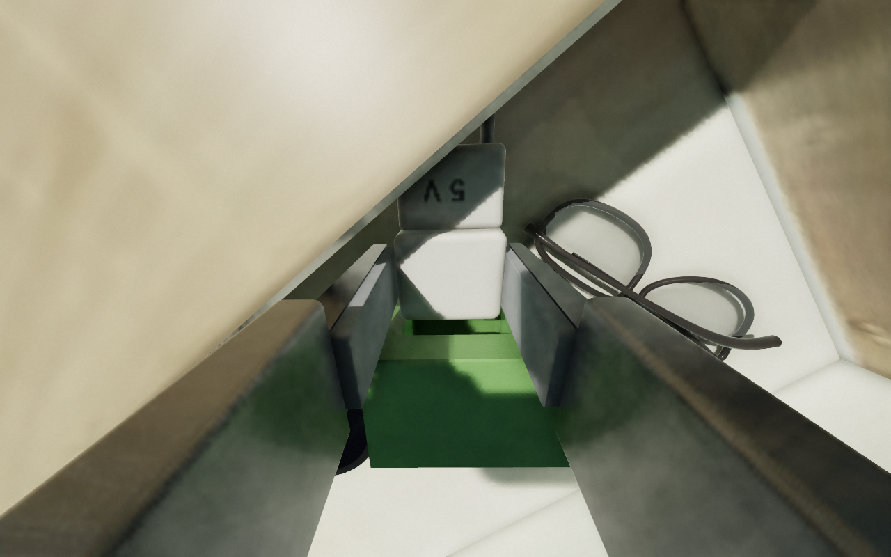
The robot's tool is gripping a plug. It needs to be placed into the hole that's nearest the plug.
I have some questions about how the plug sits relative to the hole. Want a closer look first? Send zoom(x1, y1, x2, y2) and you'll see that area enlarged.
zoom(340, 80, 600, 340)
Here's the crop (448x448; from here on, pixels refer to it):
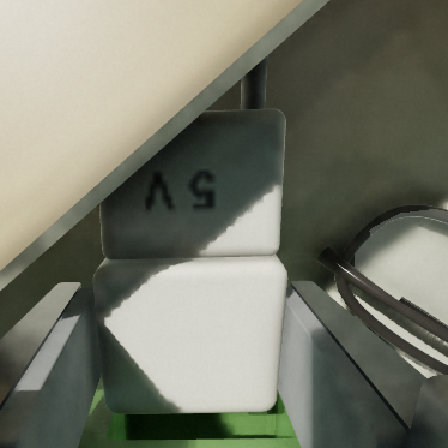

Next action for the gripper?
Swing the plug's tail end 7° further from the camera, pivoting on its leading end. Shift the plug 2.3 mm to the right and 2.9 mm nearer to the camera. Then guide it straight in.

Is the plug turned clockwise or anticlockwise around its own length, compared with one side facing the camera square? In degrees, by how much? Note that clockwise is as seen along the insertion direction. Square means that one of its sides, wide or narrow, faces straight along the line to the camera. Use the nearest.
clockwise, 1°

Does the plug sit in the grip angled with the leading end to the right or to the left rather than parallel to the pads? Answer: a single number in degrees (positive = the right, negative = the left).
2

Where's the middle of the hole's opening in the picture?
[201, 408]

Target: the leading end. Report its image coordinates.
[190, 387]

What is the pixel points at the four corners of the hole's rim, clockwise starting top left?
[123, 385], [277, 383], [304, 438], [104, 440]

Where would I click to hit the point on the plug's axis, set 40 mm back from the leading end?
[186, 191]

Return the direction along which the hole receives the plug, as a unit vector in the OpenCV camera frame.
[0.02, 0.95, 0.30]

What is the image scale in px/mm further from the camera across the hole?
2.1

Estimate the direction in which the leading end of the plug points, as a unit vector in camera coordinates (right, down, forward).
[0.03, 0.91, 0.41]

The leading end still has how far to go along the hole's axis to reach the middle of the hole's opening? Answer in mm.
3.5 mm

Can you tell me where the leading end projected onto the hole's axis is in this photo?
[201, 392]

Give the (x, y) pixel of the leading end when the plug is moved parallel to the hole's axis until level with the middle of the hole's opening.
[191, 402]

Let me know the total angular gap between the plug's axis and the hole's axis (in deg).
7°
